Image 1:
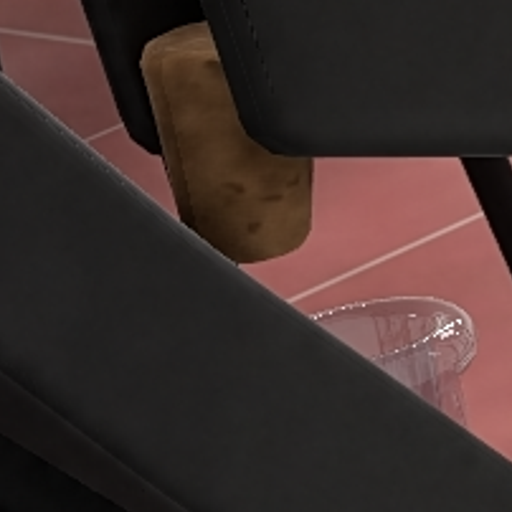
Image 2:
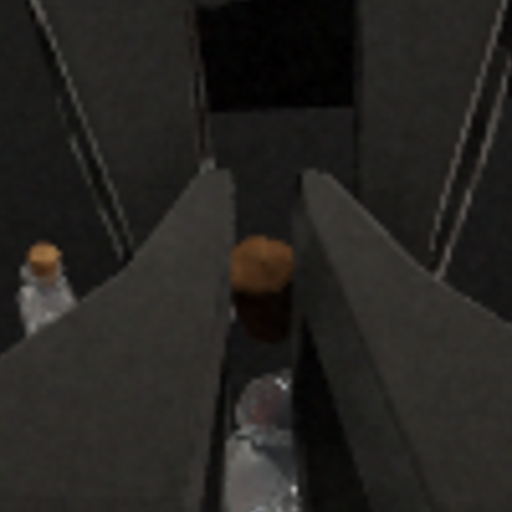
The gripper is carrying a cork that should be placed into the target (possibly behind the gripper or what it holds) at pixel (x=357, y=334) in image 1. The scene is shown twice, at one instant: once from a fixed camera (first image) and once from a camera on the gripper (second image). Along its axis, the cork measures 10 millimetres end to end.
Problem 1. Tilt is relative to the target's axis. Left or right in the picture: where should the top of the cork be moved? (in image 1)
Left

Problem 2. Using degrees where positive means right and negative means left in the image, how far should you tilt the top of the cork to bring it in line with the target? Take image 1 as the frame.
-10°

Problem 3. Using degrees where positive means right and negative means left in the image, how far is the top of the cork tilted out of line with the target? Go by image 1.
10°

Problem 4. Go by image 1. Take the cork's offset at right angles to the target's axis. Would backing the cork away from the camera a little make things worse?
No

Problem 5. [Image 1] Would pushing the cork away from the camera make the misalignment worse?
No

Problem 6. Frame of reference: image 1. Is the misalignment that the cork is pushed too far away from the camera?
No

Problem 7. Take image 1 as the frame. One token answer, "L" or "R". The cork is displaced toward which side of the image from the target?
L
